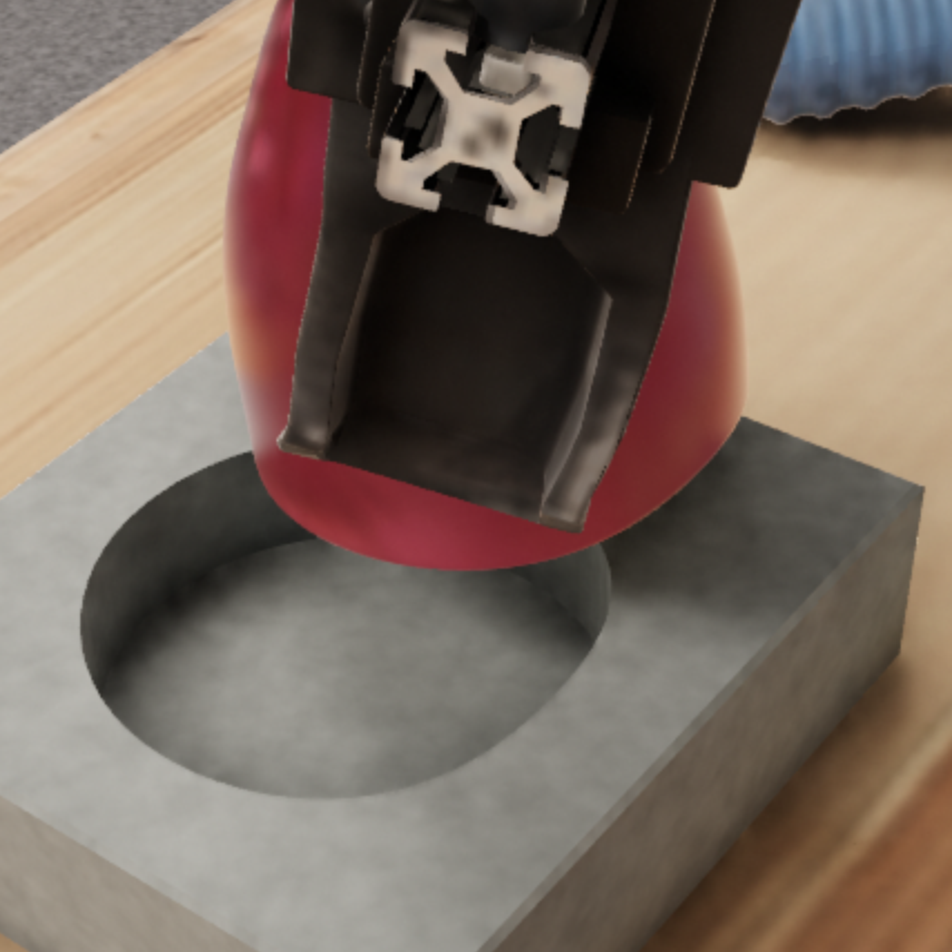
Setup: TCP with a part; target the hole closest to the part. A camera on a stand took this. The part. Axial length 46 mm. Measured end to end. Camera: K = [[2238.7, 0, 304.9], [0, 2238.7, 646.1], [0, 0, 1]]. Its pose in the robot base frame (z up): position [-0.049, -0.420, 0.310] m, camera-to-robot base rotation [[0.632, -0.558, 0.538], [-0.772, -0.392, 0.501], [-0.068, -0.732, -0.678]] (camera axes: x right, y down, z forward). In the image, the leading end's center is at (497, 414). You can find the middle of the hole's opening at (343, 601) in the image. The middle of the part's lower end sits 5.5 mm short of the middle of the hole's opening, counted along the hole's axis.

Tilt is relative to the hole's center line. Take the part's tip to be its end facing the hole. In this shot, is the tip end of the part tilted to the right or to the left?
It's tilted to the right.
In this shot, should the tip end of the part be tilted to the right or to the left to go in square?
It should be tilted to the left.
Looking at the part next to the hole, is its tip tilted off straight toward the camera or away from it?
Its tip is tilted off toward the camera.
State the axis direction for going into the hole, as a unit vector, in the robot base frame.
[0.00, 0.00, -1.00]
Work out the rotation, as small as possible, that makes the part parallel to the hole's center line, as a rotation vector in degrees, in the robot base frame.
[6, 1, 0]
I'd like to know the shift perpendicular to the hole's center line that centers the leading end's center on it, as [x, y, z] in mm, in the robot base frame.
[-21.1, 0.1, 0.0]
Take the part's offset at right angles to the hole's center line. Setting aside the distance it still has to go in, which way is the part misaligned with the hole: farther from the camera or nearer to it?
Farther
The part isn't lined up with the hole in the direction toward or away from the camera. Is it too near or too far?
Too far
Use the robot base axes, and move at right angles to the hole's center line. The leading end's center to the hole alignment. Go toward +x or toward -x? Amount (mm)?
-x, 21 mm
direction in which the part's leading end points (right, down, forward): [0.15, 0.76, 0.63]
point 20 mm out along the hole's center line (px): (327, 400)
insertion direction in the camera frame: [0.07, 0.73, 0.68]
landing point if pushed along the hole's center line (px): (497, 466)
